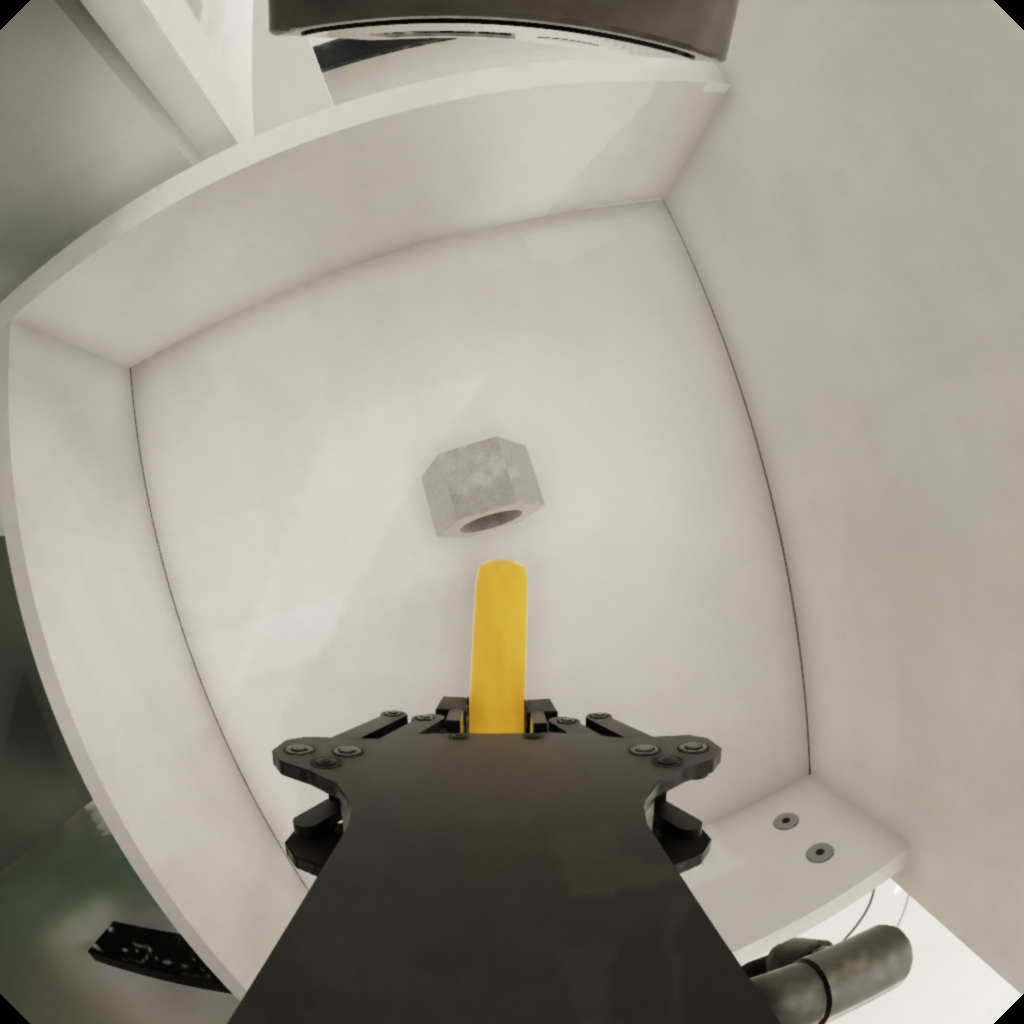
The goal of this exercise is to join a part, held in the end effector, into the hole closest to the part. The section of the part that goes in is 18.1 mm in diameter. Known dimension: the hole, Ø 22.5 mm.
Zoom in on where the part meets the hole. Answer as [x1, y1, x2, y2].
[350, 430, 670, 750]
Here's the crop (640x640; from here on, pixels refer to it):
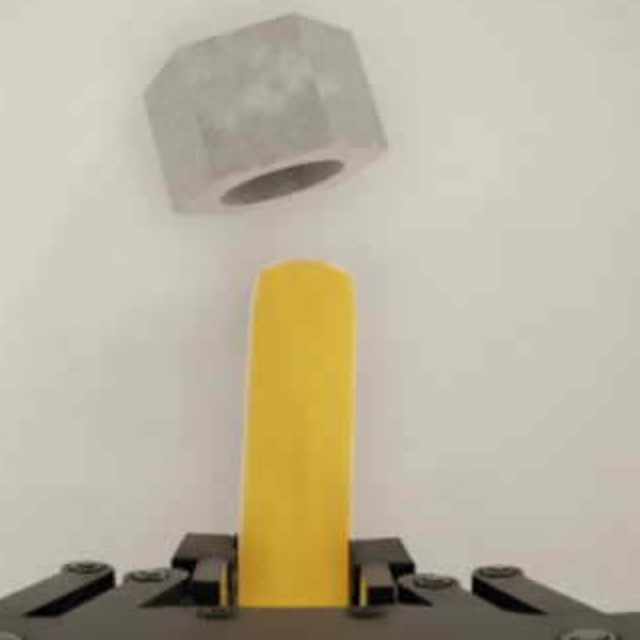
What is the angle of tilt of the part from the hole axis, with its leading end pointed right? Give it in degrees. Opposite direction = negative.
+19
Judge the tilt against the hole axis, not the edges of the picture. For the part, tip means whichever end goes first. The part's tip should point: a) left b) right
a
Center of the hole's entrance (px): (282, 183)
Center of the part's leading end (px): (305, 262)
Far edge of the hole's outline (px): (285, 195)
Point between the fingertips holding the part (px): (293, 576)
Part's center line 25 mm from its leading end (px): (299, 409)
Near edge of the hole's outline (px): (278, 169)
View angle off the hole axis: 78°
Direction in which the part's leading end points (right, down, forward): [0.03, -0.97, 0.24]
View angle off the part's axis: 82°
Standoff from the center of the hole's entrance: 14 mm
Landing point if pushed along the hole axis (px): (281, 184)
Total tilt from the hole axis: 19°
